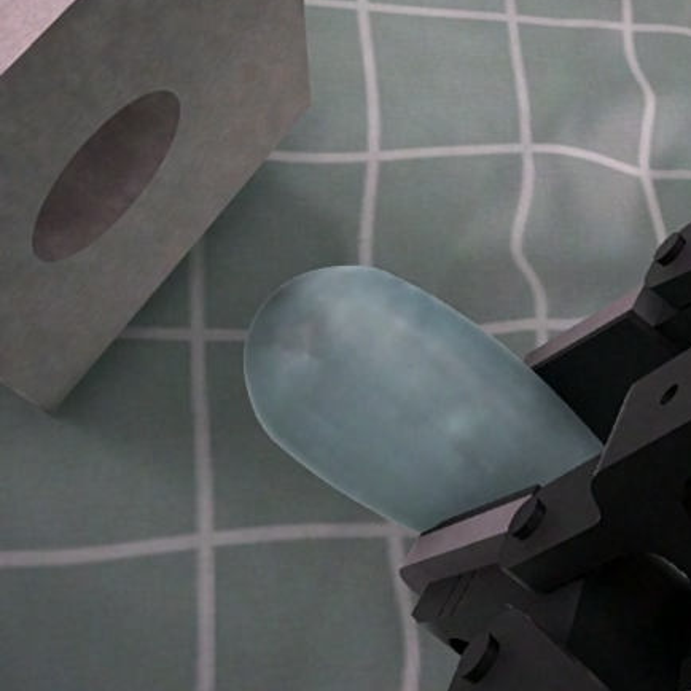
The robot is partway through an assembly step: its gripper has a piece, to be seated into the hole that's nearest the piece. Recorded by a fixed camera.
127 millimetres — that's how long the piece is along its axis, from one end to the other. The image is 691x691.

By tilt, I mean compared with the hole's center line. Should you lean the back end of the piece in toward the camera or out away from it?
toward
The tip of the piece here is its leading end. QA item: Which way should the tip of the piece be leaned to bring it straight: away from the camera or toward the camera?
The tip should be leaned 3° away from the camera.
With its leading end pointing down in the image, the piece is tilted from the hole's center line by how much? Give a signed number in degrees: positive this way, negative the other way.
2
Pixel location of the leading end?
[261, 308]
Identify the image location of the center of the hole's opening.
[110, 176]
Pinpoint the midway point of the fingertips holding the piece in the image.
[532, 494]
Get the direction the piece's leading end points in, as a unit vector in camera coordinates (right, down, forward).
[-0.84, -0.54, 0.04]
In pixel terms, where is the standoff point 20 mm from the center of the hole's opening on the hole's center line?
[214, 249]
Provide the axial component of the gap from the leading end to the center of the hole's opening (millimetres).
31.1
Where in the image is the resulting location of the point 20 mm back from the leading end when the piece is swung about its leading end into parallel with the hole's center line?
[368, 384]
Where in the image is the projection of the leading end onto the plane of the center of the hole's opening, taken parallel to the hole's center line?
[98, 193]
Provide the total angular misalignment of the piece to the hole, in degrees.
3
